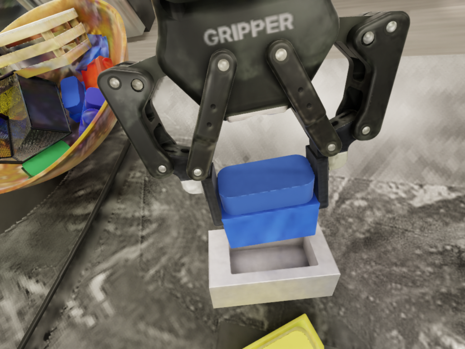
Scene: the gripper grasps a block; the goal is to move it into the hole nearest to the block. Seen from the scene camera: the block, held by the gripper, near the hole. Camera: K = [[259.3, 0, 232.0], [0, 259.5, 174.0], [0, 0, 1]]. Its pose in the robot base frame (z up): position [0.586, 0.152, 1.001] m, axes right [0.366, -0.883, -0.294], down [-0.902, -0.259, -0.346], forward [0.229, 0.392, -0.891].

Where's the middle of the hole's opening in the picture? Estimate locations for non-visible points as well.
(270, 250)
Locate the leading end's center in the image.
(268, 223)
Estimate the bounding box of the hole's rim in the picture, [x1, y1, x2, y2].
[227, 229, 318, 274]
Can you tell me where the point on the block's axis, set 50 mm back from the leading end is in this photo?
(264, 180)
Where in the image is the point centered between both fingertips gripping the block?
(269, 214)
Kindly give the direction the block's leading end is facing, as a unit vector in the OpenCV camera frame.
[0.15, 0.68, 0.72]
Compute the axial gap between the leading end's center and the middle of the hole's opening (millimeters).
18.7 mm
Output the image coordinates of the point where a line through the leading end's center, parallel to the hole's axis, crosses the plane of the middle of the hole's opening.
(268, 238)
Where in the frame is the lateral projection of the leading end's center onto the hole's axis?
(271, 235)
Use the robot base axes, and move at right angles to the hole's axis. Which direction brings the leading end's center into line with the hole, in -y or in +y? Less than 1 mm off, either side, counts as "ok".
-y
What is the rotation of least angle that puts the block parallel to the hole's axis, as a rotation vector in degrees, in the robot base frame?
[2, 9, -1]
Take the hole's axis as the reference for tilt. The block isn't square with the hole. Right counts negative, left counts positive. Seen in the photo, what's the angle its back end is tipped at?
5°
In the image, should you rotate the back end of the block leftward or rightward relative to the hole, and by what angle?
Rightward, 5°
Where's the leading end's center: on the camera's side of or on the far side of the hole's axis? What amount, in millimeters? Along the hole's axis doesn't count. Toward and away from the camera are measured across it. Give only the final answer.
Far side, 10.7 mm
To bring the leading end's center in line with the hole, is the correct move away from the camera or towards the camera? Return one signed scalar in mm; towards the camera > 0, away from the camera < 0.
+10.7
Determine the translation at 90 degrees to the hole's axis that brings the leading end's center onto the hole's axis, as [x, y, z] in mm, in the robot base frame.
[-7.9, -5.9, 4.9]
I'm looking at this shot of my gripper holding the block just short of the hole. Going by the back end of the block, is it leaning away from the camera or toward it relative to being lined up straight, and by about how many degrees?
Toward the camera, 8°
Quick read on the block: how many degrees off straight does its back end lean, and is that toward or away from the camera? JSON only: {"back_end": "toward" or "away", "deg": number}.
{"back_end": "toward", "deg": 8}
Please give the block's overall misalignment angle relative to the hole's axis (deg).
9°
